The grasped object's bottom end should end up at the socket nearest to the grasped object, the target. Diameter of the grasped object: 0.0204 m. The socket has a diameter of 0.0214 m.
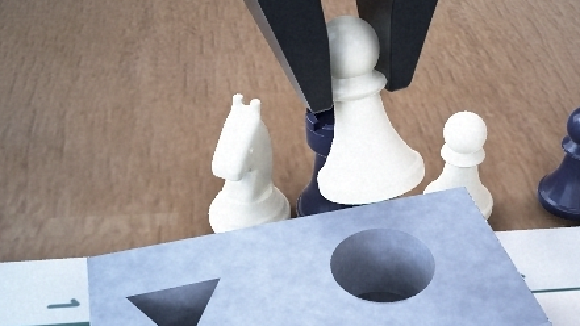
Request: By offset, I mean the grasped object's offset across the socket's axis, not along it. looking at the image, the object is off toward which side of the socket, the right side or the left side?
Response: the left side

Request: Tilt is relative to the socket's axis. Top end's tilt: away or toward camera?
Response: away

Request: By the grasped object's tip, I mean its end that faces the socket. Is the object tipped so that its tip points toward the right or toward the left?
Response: Its tip points toward the right.

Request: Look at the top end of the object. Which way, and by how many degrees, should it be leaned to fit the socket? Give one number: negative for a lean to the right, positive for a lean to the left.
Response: -12°

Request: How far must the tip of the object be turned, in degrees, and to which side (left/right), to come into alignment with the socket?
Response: 12 degrees, left

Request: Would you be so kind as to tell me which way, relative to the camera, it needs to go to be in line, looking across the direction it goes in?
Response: Toward the camera

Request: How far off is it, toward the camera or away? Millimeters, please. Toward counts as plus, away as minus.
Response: -2.7 mm
